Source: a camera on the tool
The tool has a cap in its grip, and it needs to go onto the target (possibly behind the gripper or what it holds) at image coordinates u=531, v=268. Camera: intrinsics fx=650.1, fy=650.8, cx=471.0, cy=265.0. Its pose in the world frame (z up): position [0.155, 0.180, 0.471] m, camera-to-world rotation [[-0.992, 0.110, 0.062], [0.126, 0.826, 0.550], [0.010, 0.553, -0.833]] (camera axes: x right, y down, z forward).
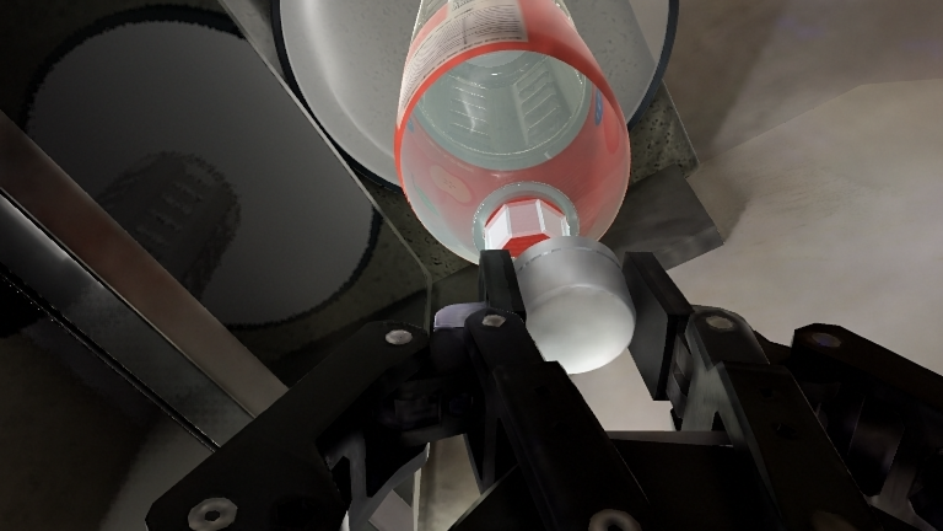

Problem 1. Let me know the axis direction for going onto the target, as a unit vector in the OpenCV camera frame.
[-0.01, -0.55, 0.83]

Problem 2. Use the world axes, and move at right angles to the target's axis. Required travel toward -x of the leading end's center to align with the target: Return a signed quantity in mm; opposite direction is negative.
-7.8

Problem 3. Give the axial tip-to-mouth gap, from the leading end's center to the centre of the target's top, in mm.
7.0

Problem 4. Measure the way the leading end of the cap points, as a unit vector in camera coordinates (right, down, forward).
[-0.04, -0.62, 0.78]

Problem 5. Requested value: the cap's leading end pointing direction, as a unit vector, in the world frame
[0.02, -0.09, -1.00]

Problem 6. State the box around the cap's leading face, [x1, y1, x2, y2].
[505, 234, 621, 324]

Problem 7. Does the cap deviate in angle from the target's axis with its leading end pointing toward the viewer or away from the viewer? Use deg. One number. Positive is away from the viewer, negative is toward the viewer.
-5

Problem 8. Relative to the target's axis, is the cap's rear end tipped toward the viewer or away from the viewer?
away

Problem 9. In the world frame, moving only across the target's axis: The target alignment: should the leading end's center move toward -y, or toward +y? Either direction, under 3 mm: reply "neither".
neither

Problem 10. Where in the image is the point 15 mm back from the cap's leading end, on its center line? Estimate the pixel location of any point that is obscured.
(572, 320)

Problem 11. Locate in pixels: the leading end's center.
(563, 281)

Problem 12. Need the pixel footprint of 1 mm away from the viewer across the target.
3.0

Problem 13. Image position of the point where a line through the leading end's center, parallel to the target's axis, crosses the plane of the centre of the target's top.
(559, 267)

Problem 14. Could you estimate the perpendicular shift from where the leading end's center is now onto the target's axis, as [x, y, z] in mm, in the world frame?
[7.8, -0.6, 0.0]

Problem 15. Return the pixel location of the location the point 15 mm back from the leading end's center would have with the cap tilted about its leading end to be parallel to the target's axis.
(570, 316)

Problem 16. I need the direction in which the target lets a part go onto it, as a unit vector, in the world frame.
[0.00, 0.00, -1.00]
